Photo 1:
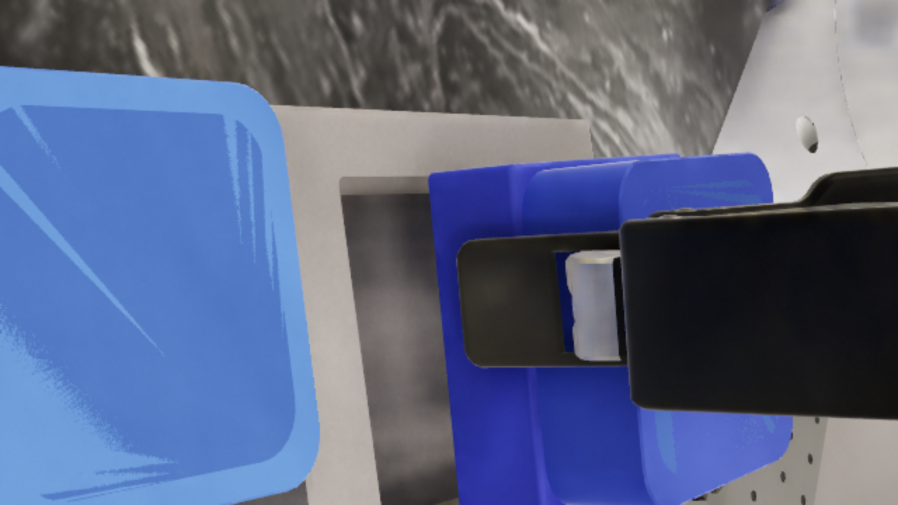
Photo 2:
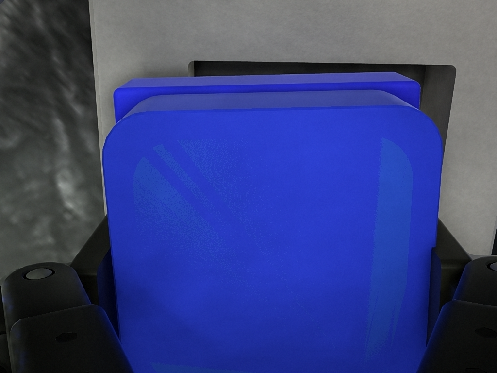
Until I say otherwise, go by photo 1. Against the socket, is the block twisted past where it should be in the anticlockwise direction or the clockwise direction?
anticlockwise
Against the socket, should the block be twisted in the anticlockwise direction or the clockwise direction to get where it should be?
clockwise
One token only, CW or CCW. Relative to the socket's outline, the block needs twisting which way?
CW
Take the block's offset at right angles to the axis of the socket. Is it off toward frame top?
Yes
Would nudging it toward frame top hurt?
Yes
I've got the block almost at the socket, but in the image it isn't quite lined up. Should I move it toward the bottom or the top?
bottom
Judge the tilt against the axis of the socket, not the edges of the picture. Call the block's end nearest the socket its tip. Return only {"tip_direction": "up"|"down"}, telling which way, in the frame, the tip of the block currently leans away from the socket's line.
{"tip_direction": "up"}
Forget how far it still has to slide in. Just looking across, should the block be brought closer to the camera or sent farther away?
closer
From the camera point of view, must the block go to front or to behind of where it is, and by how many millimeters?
To front, 13.1 mm
